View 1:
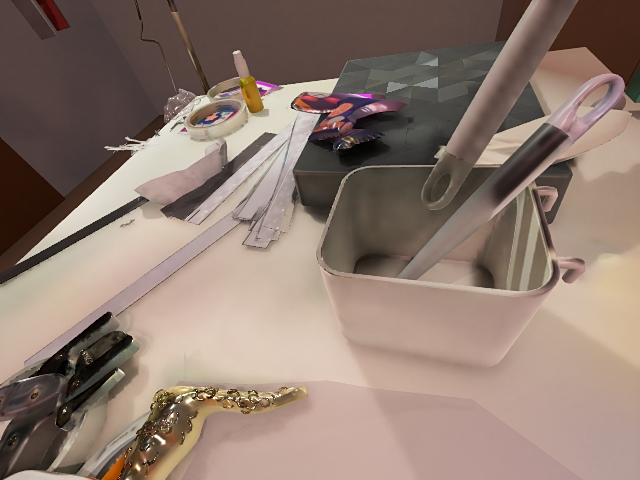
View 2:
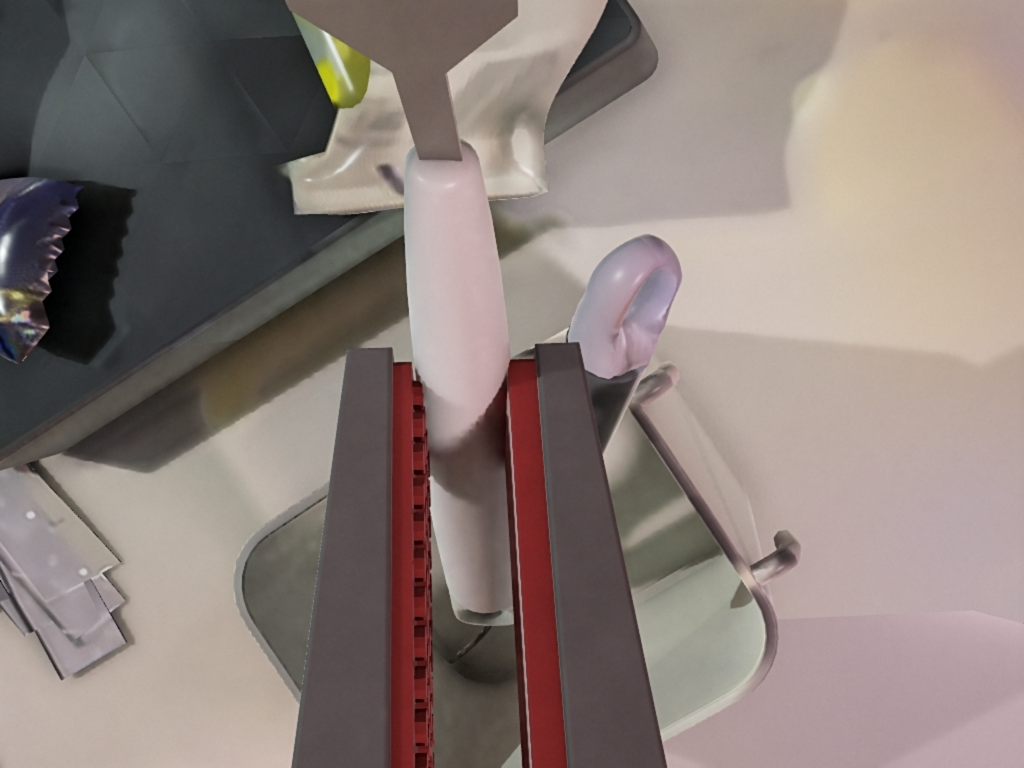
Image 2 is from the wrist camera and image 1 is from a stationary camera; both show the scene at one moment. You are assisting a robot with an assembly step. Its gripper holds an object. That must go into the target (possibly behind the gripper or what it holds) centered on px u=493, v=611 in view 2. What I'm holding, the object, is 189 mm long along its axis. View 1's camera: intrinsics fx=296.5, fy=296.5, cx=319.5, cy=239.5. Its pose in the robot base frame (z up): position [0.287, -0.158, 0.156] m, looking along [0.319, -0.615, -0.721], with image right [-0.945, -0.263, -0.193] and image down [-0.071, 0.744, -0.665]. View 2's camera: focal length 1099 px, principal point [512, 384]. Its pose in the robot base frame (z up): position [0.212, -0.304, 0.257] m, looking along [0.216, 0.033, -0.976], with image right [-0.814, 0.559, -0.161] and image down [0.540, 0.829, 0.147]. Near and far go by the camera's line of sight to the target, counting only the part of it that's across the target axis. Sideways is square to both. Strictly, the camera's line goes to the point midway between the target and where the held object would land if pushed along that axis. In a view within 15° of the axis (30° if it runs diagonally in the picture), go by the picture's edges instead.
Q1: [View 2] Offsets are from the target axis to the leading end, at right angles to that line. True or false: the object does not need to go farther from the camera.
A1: False
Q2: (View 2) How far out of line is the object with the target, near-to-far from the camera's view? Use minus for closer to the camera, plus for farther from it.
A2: -0.9 mm
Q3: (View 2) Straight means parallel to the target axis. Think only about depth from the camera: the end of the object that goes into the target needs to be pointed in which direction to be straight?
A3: Toward the camera
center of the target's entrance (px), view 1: [426, 214]
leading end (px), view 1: [428, 208]
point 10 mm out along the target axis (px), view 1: [428, 197]
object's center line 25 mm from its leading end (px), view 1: [459, 156]
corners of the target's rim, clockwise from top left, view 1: [349, 167], [525, 166], [561, 296], [314, 269]
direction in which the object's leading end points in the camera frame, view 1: [-0.35, 0.81, 0.47]
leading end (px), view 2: [489, 611]
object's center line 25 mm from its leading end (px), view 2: [485, 573]
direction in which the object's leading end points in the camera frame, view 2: [0.01, 0.44, 0.90]
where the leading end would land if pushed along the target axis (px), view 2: [492, 606]
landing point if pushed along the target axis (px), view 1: [427, 213]
